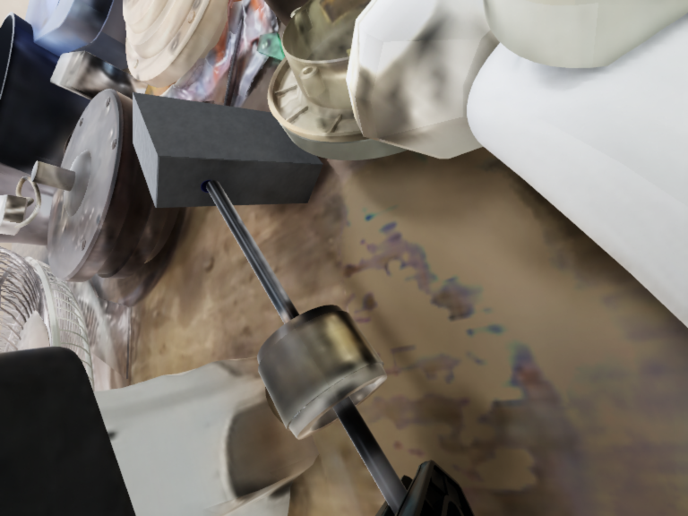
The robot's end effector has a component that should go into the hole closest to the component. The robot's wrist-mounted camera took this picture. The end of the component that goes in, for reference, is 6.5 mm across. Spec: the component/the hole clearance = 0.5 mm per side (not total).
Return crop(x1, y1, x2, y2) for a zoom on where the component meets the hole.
crop(150, 120, 250, 220)
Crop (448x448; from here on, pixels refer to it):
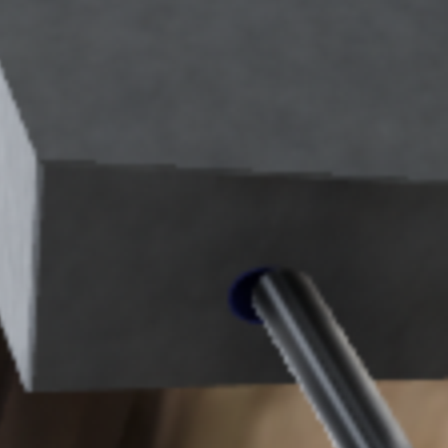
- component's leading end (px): [279, 287]
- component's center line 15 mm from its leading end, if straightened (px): [323, 375]
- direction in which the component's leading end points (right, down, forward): [-0.54, -0.71, 0.46]
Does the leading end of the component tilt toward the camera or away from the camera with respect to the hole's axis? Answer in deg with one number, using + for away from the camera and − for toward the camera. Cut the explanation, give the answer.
-0.9
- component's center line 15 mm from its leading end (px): [330, 374]
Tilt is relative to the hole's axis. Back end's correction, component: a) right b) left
b
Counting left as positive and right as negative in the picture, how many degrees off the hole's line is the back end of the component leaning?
-3.0°
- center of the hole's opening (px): [264, 295]
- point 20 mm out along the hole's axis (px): [319, 409]
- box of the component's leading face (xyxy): [249, 263, 308, 311]
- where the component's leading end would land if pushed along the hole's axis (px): [258, 244]
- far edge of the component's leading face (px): [289, 308]
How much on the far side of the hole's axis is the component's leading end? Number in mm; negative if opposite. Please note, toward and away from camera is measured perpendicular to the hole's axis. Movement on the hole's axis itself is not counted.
-7
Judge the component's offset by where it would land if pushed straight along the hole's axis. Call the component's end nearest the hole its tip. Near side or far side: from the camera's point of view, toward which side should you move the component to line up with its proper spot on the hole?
Far side
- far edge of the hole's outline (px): [276, 319]
